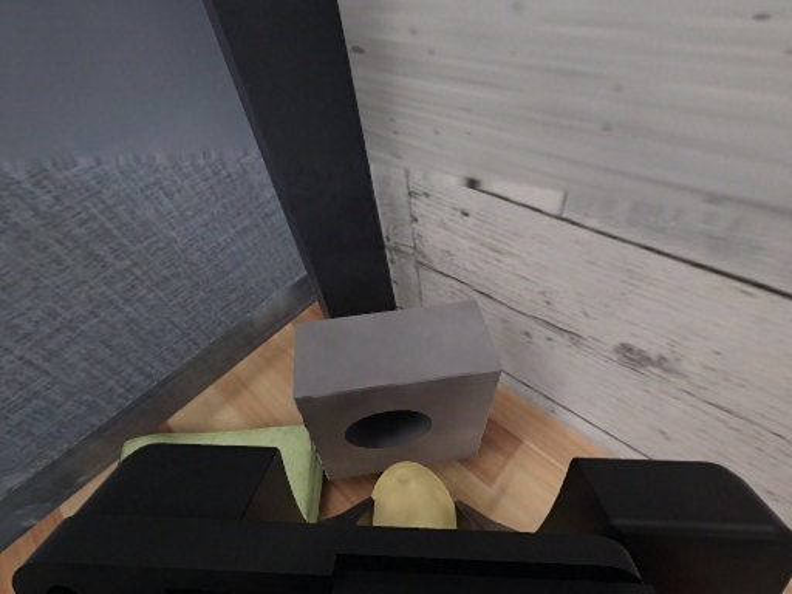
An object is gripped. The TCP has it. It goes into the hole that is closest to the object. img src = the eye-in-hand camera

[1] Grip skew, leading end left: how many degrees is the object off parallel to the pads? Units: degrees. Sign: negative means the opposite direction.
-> 14

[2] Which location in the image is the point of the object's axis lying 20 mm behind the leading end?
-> (412, 519)

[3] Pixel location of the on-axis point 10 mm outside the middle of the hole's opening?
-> (392, 455)

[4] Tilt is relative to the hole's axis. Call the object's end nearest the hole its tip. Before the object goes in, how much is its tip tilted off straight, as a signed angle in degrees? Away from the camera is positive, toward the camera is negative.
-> -9°

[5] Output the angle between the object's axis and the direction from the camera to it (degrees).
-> 79°

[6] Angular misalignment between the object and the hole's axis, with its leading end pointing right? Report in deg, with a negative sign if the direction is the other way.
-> -3

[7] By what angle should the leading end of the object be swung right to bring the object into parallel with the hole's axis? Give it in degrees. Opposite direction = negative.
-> 3

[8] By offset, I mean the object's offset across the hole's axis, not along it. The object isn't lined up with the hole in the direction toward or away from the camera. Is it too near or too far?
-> Too far

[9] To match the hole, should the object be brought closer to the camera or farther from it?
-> Closer

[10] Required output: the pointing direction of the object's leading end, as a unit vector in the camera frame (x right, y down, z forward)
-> [-0.21, -0.80, 0.55]

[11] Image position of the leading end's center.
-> (400, 462)

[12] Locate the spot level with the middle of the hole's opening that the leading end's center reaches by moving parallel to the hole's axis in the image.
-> (396, 435)

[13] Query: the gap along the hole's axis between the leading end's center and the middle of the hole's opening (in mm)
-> 12 mm

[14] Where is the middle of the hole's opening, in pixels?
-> (388, 430)

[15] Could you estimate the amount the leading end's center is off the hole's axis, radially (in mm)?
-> 6 mm
